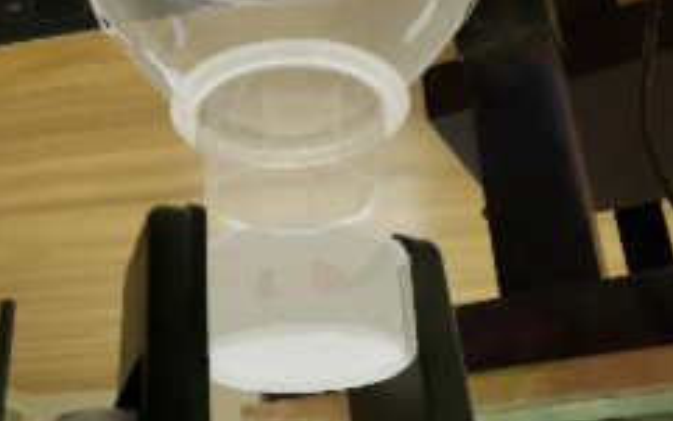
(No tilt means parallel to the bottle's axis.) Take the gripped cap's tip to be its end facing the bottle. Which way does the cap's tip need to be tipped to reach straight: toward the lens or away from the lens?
Toward the lens, by 2.0°.
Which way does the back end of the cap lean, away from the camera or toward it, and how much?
Toward the camera, 2.0 degrees.
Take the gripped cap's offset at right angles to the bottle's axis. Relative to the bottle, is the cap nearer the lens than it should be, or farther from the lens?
Farther
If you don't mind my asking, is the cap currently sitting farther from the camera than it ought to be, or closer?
farther
